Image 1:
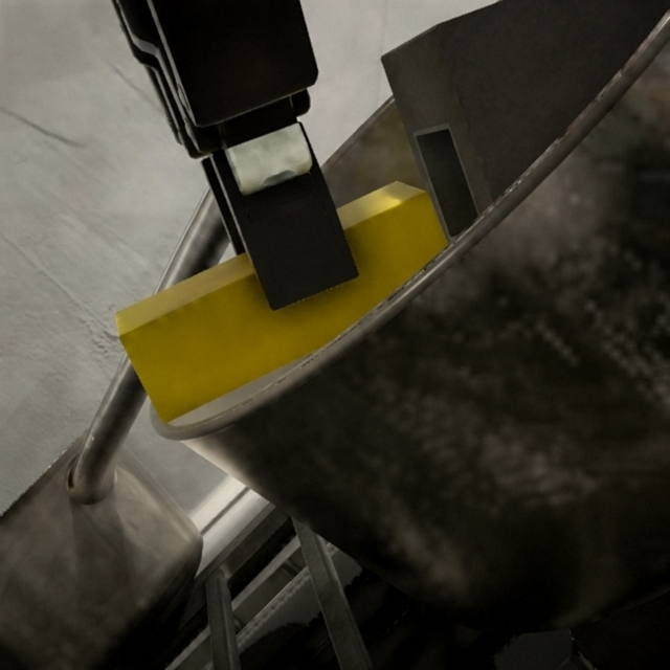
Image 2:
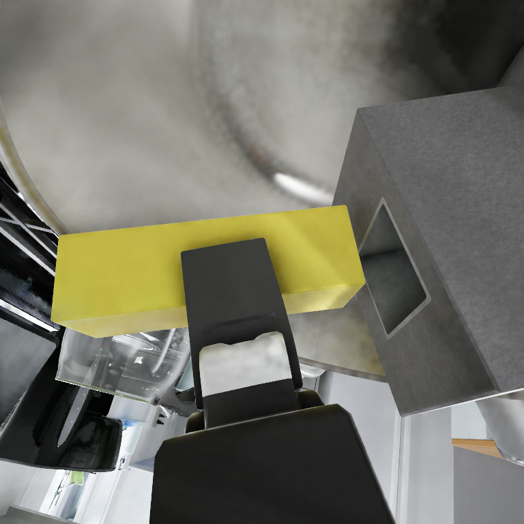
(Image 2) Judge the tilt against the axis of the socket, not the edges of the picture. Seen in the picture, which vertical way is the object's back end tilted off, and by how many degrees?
Up, 4°
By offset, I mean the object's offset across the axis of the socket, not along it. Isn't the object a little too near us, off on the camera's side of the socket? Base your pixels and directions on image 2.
No
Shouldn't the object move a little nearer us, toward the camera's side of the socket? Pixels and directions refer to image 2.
Yes
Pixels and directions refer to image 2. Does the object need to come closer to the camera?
Yes.
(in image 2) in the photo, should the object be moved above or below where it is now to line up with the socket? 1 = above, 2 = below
2
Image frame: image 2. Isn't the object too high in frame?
Yes
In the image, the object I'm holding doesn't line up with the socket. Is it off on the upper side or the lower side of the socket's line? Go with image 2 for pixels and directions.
upper
